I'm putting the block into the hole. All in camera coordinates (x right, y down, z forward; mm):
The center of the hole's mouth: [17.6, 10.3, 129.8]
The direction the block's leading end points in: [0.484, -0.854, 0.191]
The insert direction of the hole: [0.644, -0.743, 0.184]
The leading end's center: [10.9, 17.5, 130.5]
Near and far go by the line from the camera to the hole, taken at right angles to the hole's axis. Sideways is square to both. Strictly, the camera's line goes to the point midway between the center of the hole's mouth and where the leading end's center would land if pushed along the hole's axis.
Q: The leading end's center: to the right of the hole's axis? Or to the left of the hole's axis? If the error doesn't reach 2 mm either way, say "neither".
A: neither

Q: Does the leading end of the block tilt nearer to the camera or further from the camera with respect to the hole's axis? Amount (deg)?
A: 1 degree nearer

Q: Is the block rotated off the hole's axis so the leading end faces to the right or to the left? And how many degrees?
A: 11 degrees left

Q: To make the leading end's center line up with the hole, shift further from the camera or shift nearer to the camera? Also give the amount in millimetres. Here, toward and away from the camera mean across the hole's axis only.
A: 2.4 mm nearer
